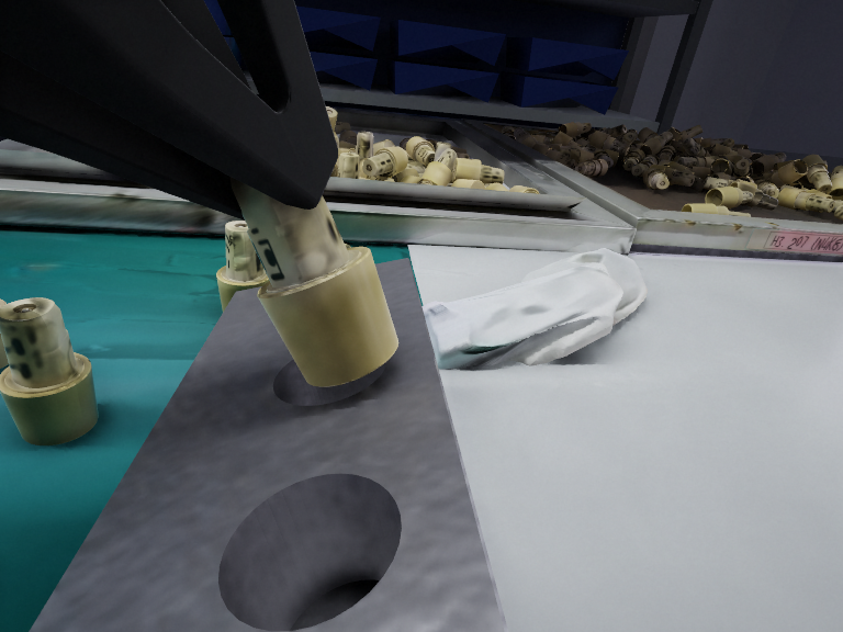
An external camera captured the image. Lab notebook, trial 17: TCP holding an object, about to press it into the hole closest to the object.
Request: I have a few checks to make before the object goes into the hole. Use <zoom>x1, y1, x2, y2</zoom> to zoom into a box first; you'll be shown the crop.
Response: <zoom>170, 80, 570, 480</zoom>
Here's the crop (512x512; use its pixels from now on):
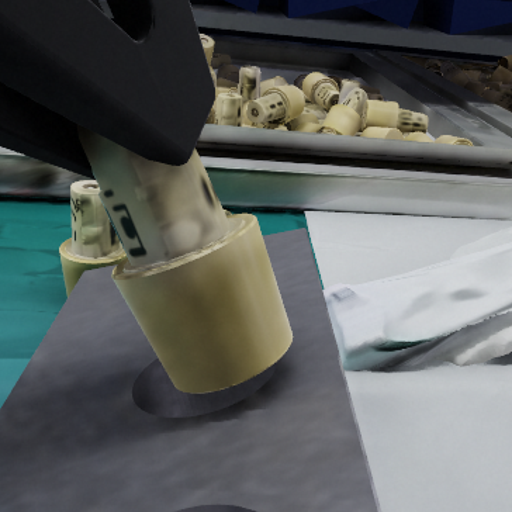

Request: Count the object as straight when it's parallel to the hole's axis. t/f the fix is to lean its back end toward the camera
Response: true

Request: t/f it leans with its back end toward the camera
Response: false

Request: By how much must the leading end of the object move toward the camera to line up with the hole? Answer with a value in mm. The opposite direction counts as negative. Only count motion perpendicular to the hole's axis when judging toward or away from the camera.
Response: -6

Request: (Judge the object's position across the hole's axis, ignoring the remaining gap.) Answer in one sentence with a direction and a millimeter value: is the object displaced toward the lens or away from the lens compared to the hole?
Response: It is displaced 6 mm toward the lens.

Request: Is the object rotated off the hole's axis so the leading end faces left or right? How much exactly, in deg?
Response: Right, 7.7 degrees

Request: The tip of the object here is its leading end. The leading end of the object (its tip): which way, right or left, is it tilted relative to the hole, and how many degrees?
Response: Right, 7.7°
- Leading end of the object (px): (233, 358)
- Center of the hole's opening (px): (205, 371)
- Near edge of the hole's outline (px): (214, 411)
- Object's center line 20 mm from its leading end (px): (182, 240)
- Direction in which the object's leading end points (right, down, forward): [0.32, 0.88, 0.34]
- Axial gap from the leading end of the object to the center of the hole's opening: 4 mm
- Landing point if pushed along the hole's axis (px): (239, 380)
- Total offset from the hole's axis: 8 mm
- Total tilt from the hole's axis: 10.3 degrees
